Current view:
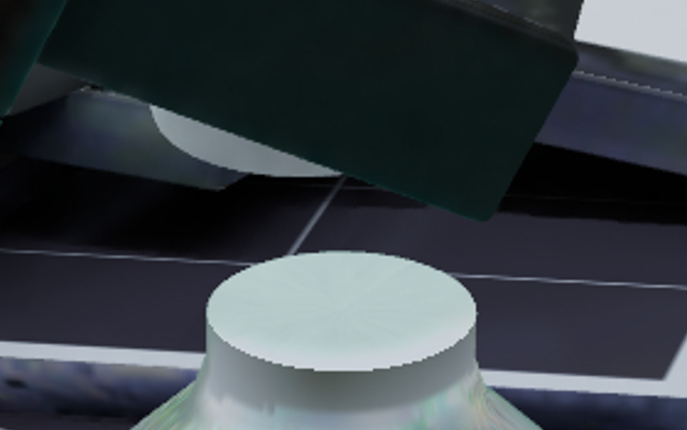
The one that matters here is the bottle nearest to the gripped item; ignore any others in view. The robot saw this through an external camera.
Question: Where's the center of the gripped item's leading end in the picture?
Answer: (313, 103)
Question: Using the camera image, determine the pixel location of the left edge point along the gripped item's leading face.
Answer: (149, 108)
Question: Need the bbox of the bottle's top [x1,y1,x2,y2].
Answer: [207, 251, 476, 371]
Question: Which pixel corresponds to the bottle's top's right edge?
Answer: (477, 310)
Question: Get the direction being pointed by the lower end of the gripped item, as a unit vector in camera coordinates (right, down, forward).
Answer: [0.05, 0.87, 0.50]
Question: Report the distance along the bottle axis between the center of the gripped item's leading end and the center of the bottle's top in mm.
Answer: 26 mm
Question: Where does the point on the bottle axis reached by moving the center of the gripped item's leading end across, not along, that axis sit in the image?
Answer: (342, 96)
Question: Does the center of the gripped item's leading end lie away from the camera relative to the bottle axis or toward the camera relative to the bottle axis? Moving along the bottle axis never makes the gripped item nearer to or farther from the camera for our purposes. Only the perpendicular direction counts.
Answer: Toward
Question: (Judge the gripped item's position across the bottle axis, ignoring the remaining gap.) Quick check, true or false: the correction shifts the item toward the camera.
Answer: False
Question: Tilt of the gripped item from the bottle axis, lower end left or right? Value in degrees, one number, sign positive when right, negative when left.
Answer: 2
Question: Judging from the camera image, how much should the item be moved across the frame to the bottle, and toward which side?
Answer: 3 mm toward the right
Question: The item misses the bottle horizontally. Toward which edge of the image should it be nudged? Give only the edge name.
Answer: right
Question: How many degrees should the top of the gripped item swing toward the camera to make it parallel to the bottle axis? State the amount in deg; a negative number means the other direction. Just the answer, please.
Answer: -2
